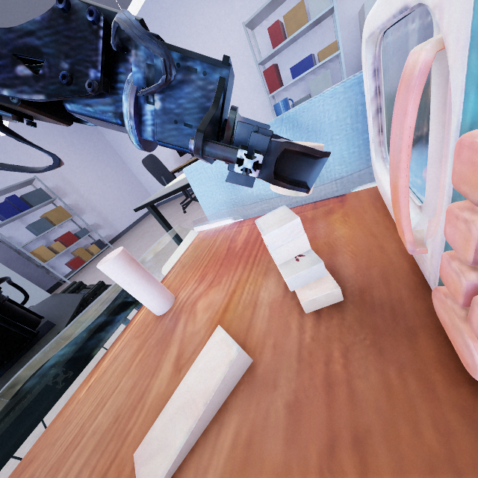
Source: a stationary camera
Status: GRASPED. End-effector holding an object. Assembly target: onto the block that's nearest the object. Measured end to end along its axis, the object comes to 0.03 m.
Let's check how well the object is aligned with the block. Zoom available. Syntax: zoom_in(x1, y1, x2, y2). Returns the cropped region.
zoom_in(220, 140, 400, 320)
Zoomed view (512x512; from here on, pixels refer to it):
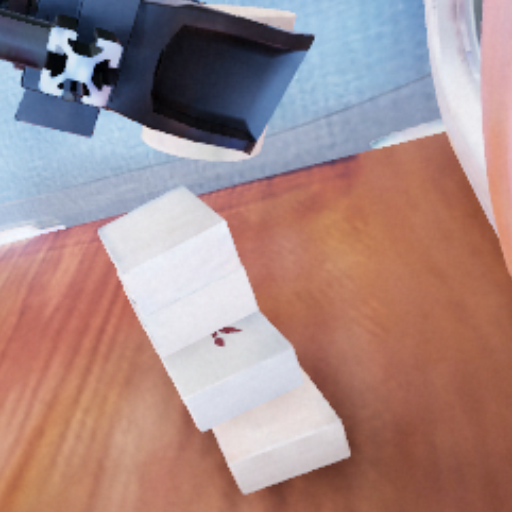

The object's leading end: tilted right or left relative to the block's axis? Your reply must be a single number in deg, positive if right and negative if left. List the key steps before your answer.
Leading end at (199, 141)
20 mm back along its center line: (216, 56)
If it were straight, that would be at (172, 66)
The difference has a component of 45.2 px right
At about 4.63 px/mm, that's 45.2 / 4.63 = 9.8 mm
Its upper end leans asin(9.8 / 20) = 29° that way, so its leading end points left
=> -29

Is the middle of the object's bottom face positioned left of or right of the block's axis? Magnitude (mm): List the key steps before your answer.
Leading end at (199, 141), block at (154, 225)
Gap along the axis ≈ 17.6 mm
Pushed straight on, it lands at (220, 199)
Its miss has a component of 70.4 px right
Scale that way ≈ 3.78 px/mm
Offset = 70.4 / 3.78 = 18.6 mm
=> 18.6 mm right

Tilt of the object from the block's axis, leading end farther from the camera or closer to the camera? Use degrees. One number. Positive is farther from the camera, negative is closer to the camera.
-2

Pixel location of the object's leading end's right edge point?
(258, 145)

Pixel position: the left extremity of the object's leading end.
(141, 138)

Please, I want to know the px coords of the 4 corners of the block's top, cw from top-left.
(95, 229), (182, 183), (227, 220), (121, 275)

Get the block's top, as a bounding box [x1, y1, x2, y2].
[95, 183, 227, 275]

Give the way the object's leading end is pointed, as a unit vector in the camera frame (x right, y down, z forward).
[-0.04, 0.84, 0.54]

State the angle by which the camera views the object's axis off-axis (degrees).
74
